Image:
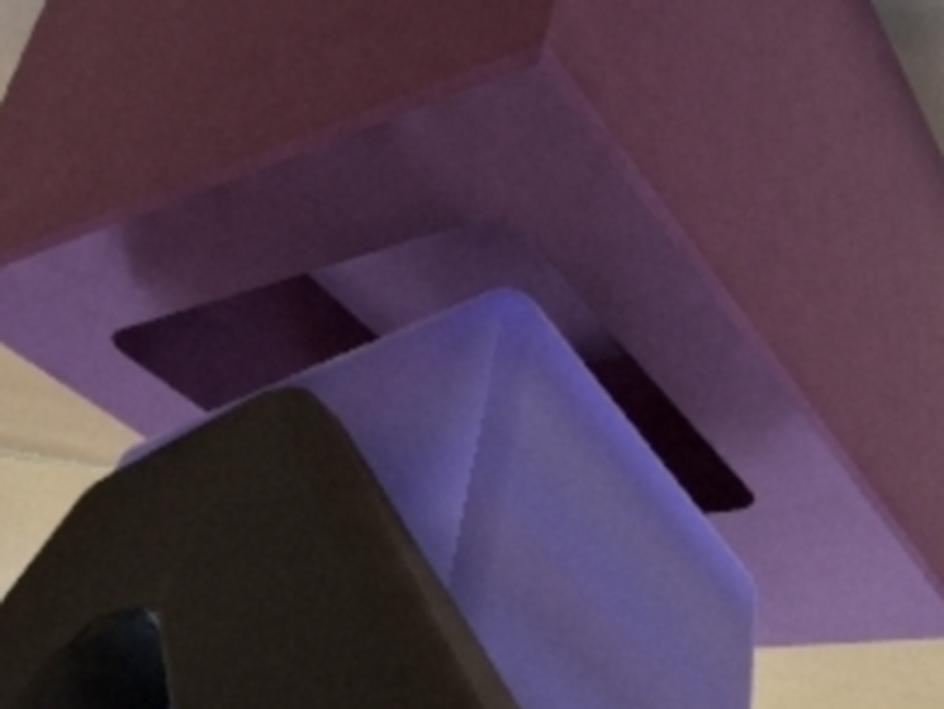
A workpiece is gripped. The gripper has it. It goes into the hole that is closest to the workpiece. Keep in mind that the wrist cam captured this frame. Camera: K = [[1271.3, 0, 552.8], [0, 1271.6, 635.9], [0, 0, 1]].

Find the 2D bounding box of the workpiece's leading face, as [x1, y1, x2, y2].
[115, 263, 765, 671]

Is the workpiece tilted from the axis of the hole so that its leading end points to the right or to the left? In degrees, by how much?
1° left

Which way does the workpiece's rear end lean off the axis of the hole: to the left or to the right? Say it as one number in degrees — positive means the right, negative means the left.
1

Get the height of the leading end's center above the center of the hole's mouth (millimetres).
8.1

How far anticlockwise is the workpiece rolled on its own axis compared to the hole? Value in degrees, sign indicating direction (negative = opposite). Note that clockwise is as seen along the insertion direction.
1

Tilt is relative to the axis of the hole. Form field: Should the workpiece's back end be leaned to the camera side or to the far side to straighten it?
The back end should be leaned 13° to the far side.

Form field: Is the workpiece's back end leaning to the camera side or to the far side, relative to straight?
The back end leans 13° to the camera side.

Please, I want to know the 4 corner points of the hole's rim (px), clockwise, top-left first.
(98, 335), (505, 212), (764, 506), (401, 550)

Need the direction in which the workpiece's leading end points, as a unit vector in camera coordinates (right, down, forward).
[0.12, -0.83, 0.54]

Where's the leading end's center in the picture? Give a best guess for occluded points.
(448, 511)

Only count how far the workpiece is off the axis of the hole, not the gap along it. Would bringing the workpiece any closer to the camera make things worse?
Yes

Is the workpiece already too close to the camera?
Yes

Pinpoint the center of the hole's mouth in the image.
(440, 423)

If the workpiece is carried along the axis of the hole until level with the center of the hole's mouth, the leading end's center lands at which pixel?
(475, 400)

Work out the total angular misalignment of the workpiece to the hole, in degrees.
13
